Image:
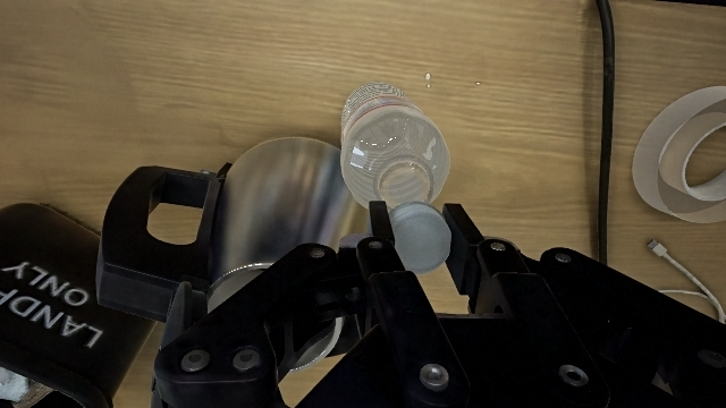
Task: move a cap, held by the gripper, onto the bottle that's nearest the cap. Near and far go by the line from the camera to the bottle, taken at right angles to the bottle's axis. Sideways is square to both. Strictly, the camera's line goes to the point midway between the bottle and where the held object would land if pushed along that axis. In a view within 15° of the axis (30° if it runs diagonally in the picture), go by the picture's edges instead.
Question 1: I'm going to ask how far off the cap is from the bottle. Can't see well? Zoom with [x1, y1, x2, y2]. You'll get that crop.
[300, 130, 480, 310]
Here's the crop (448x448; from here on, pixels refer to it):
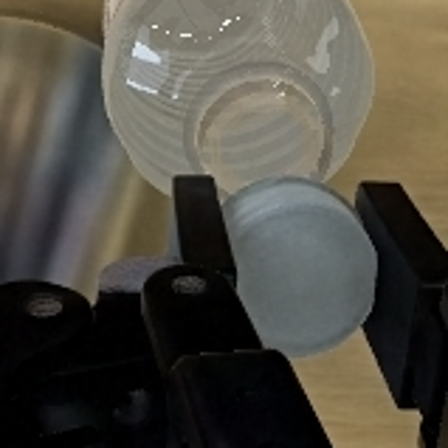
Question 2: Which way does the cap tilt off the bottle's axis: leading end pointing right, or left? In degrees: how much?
left, 4°
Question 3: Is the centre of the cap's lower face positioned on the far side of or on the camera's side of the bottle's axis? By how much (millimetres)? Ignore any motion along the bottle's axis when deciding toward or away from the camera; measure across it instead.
far side, 6.6 mm
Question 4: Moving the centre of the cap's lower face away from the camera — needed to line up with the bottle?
no
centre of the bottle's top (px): (266, 155)
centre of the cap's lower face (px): (283, 258)
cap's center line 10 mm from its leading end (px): (294, 278)
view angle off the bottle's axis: 23°
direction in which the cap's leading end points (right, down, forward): [-0.05, -0.25, 0.97]
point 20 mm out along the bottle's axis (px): (283, 197)
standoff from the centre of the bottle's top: 28.4 mm
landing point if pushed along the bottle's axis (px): (260, 190)
